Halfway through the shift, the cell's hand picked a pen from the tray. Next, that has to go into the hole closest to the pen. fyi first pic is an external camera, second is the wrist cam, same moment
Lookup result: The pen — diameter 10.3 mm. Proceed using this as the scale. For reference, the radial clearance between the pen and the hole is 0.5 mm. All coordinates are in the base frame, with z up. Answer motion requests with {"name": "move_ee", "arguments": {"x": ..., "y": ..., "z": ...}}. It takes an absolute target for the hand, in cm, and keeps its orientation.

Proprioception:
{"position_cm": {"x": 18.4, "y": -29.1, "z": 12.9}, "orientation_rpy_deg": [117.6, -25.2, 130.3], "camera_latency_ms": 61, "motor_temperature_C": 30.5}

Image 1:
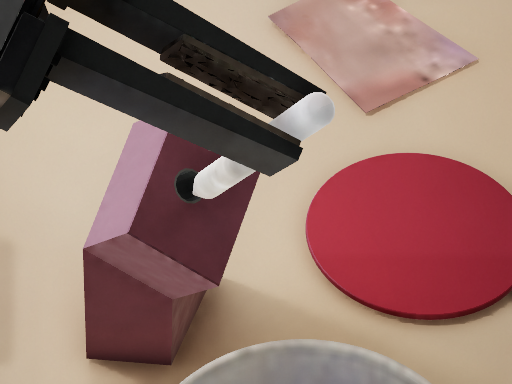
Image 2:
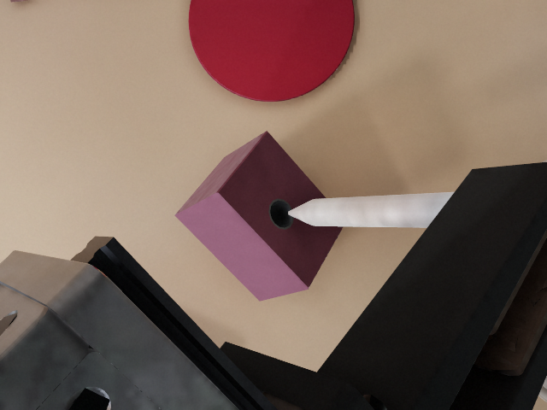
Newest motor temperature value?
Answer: 30.5 C
